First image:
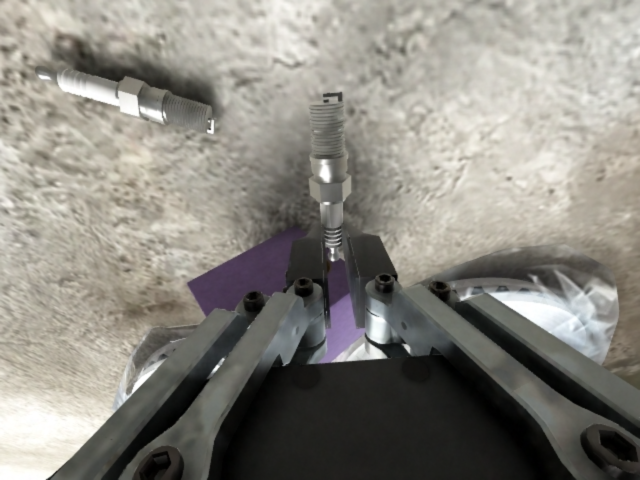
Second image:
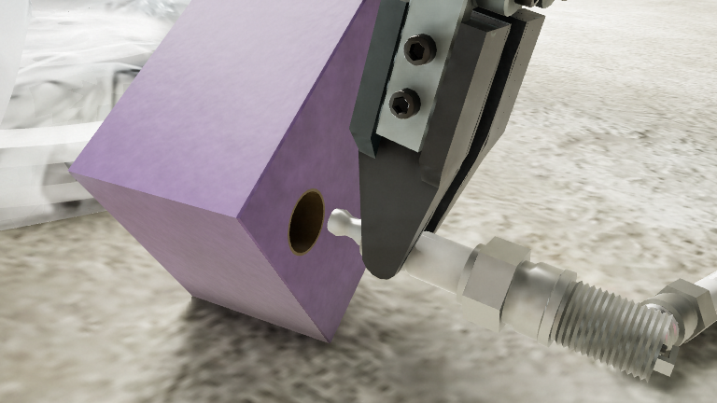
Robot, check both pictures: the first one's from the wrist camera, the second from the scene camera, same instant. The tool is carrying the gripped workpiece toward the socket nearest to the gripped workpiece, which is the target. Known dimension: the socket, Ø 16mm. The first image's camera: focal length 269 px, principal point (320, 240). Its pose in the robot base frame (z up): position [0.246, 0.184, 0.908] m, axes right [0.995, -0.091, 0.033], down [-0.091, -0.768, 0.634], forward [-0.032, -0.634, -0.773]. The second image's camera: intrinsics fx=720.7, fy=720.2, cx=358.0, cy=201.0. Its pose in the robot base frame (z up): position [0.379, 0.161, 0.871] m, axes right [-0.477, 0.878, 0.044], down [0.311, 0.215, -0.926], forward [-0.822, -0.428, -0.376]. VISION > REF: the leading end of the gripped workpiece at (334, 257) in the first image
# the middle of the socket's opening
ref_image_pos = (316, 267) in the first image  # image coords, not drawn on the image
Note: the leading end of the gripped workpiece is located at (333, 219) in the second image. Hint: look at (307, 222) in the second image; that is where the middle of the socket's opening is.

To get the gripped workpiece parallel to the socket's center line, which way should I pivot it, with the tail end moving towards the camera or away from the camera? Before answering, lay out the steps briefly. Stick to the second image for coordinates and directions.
If it were straight, the gripped workpiece would be seen about 63° from end-on
It's seen about 65° from end-on
Its tail end leans 65 - 63 = 2° away from the camera, so its leading end points towards the camera
=> towards

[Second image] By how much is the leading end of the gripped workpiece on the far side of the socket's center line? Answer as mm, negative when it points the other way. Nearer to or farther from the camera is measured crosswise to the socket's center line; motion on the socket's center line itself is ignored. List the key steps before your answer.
The second image: leading end at (333, 219), socket at (307, 222)
The first image: leading end at (334, 257), socket at (316, 267)
Let g be the gap along the axis, d the offset away from the second image's camera, and s the offset downward in the second image
s ≈ -2.2 mm
In the second image it looks 5.8 mm out along the axis: 0.88 g + 0.48 d = 5.8
In the first image it looks 9.8 mm across the axis (right is positive): -0.85 d + 0.52 s = 9.8
Solving: g = 13.6 mm, d = -12.9 mm
=> -12.9

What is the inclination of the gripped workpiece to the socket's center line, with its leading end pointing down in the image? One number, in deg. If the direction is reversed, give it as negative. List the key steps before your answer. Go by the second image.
Leading end at (333, 219)
50 mm back along its center line: (543, 302)
If it were straight, that would be at (550, 276)
The difference has a component of 26.8 px down in the image
At about 4.99 px/mm, that's 26.8 / 4.99 = 5.4 mm
Its tail end leans asin(5.4 / 50) = 6° that way, so its leading end points up in the image
=> -6

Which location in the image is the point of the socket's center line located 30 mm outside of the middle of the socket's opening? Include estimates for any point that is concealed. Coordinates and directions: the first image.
(310, 225)

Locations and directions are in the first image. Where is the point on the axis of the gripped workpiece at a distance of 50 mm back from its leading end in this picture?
(329, 163)

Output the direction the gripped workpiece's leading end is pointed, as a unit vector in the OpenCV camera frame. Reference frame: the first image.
[0.07, 0.83, 0.55]

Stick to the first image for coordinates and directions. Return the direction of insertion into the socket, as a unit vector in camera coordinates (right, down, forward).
[0.09, 0.77, 0.63]

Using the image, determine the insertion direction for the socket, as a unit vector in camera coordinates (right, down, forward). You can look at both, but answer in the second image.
[-0.88, -0.22, 0.43]

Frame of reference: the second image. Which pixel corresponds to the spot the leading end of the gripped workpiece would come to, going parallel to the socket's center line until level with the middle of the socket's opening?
(284, 206)

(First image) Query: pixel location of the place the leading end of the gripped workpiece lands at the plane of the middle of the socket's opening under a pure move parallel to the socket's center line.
(335, 275)

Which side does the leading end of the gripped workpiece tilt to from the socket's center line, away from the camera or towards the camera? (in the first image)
towards

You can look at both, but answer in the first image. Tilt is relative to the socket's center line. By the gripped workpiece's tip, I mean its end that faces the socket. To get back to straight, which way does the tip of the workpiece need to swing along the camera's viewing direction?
Away from the camera

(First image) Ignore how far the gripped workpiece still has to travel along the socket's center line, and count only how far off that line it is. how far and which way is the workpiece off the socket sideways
10.2 mm right

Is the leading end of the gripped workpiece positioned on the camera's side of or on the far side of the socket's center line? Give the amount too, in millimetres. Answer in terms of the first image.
camera's side, 8.2 mm

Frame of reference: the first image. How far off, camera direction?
8.2 mm too close to the camera.
